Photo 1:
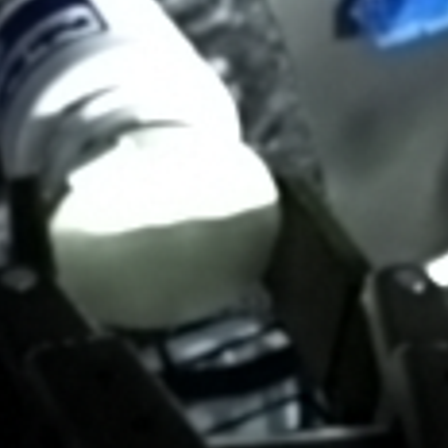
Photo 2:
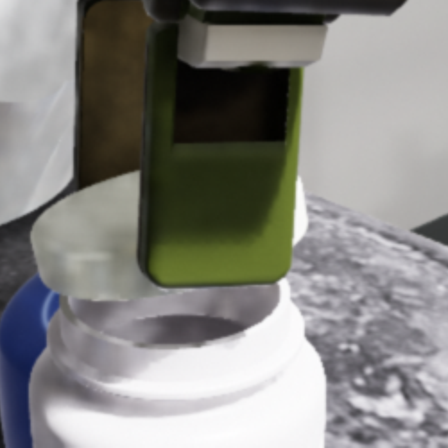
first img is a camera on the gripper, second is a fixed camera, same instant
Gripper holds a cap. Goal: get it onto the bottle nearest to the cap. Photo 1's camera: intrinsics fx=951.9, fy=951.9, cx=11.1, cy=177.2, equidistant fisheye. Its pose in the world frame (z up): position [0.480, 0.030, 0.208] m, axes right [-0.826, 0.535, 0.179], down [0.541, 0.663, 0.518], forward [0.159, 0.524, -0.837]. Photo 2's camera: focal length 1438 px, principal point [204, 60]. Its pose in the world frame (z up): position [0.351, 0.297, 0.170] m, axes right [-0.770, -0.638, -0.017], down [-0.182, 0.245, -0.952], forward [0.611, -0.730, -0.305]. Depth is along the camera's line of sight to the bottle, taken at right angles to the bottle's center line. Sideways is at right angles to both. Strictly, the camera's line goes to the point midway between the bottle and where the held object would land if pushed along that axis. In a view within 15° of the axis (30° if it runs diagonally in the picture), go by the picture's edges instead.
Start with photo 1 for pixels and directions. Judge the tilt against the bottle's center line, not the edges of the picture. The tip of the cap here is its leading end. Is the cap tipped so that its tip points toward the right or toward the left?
Its tip points toward the right.

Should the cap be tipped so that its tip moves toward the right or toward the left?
Its tip should move toward the left.

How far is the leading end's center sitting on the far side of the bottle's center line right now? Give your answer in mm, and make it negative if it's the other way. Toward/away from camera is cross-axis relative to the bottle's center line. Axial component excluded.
0

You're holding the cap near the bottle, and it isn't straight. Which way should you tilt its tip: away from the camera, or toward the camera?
away
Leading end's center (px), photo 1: [157, 220]
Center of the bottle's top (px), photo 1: [148, 198]
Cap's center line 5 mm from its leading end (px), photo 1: [162, 239]
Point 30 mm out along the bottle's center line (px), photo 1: [200, 295]
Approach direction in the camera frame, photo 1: [-0.18, -0.52, 0.84]
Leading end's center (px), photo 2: [173, 245]
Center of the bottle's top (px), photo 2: [174, 292]
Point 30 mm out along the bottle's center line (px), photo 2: [170, 116]
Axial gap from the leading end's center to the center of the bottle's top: 8 mm
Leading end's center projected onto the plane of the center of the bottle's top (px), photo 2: [175, 290]
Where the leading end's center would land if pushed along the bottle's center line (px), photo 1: [145, 197]
